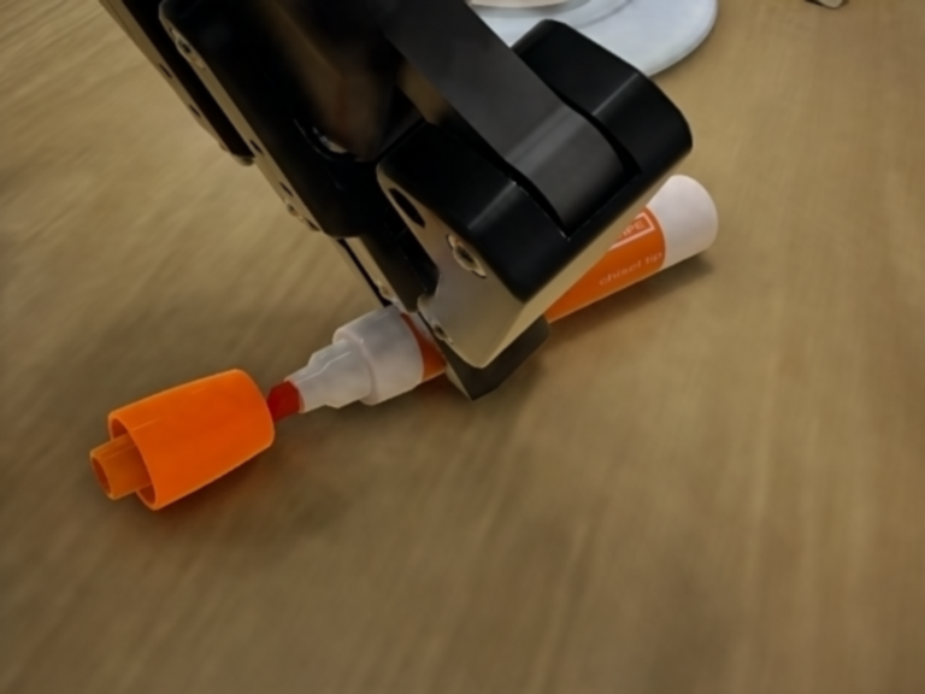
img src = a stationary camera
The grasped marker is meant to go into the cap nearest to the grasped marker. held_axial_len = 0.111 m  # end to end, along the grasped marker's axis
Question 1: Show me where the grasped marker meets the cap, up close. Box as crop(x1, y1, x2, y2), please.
crop(200, 350, 420, 570)
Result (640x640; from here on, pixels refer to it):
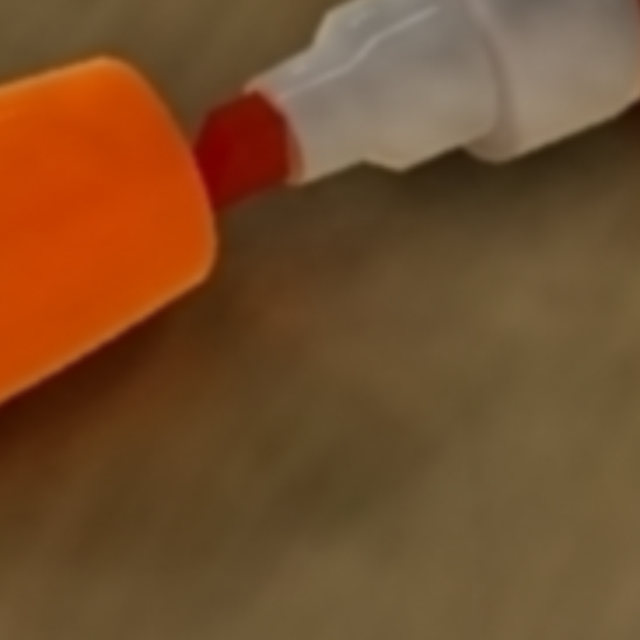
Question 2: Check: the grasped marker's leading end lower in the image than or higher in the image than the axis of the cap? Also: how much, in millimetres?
Lower, 1.8 mm
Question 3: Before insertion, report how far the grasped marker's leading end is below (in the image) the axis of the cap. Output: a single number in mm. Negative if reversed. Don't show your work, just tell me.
+1.8
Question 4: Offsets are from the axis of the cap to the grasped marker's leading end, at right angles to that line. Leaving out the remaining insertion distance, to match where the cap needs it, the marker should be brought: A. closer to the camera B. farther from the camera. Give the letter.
A
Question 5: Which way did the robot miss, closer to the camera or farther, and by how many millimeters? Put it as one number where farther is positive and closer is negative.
+2.5 mm
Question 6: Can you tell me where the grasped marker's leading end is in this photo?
(191, 183)
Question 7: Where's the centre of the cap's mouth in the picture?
(154, 168)
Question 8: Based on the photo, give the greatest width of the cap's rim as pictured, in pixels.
209 px
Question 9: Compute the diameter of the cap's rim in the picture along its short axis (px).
67 px
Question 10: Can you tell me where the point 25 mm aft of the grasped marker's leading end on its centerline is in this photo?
(521, 29)
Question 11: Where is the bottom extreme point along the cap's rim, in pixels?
(197, 263)
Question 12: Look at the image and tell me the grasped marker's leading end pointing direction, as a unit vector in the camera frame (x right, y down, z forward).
[-0.79, 0.38, -0.48]
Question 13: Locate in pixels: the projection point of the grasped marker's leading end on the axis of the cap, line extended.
(191, 151)
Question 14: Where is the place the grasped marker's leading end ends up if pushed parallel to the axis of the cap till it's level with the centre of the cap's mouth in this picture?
(154, 200)
